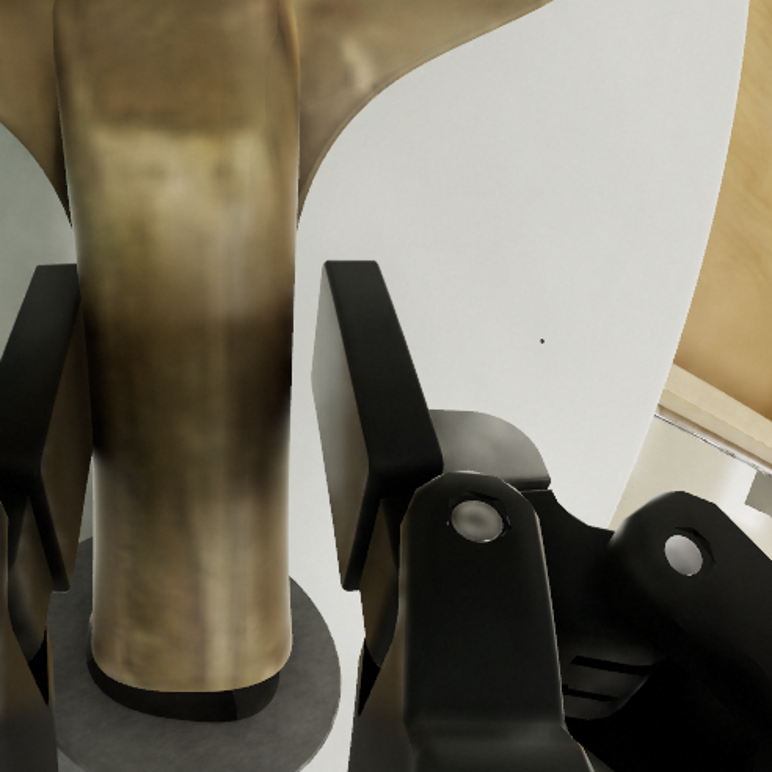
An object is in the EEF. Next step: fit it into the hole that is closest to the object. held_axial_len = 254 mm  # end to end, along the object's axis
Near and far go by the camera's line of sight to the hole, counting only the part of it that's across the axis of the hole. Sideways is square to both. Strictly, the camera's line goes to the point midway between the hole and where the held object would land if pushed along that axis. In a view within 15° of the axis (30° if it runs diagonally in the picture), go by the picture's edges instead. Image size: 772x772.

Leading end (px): [192, 638]
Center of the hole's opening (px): [185, 648]
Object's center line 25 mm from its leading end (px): [190, 524]
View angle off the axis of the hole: 34°
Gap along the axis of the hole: 6.1 mm
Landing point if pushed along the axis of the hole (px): [183, 656]
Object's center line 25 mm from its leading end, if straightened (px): [233, 549]
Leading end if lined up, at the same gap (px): [193, 630]
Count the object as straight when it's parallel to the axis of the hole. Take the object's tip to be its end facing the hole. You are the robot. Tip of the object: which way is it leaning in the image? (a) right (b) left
a
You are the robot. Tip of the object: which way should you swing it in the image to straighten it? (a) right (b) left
b
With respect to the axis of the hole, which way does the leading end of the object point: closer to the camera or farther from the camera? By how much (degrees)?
5° closer
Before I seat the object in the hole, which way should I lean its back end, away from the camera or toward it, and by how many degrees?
Toward the camera, by 5 degrees.
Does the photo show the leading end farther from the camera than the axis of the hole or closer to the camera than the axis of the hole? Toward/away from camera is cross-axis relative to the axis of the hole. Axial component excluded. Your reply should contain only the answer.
Closer
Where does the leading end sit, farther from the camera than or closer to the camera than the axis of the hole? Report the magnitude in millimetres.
1.8 mm closer
